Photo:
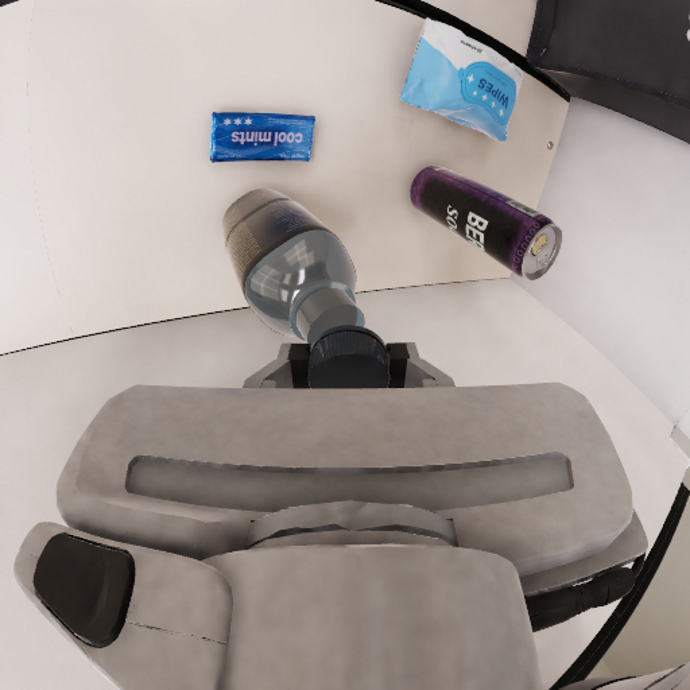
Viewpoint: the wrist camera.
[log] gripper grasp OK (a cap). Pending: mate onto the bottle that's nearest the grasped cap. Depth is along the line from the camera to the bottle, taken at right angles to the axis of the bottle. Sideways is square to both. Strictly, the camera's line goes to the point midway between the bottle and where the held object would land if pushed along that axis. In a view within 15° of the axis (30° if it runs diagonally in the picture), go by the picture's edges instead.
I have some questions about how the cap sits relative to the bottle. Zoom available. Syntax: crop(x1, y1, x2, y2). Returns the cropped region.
crop(260, 310, 400, 450)
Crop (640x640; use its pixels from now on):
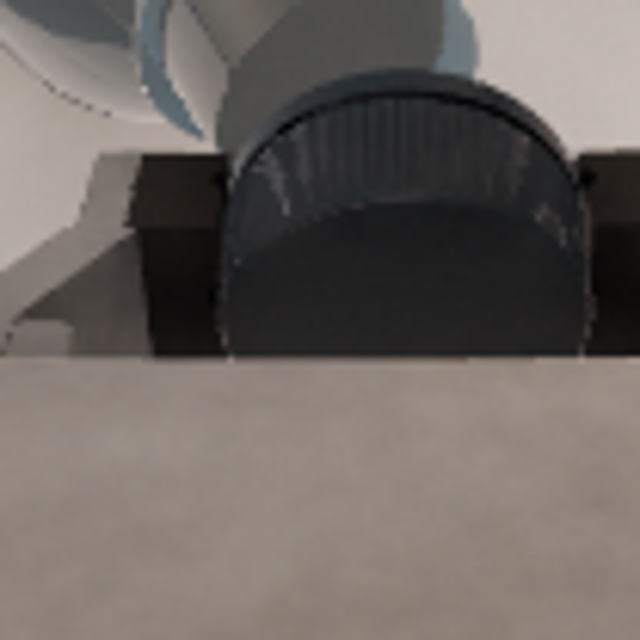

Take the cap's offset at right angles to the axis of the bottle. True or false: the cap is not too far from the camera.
False

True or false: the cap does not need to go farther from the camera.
True

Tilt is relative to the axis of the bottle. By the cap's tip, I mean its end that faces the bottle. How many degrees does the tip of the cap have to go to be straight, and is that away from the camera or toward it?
16°, toward the camera

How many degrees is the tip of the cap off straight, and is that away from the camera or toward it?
16°, away from the camera

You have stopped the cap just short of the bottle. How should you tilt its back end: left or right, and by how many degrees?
Right, 22°

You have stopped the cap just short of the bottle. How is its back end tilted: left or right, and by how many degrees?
Left, 22°
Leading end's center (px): x=404, y=212
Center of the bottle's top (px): x=350, y=98
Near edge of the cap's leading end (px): x=332, y=81
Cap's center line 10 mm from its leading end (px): x=404, y=275
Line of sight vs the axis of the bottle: 47°
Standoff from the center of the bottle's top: 12 mm
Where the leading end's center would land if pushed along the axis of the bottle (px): x=356, y=145
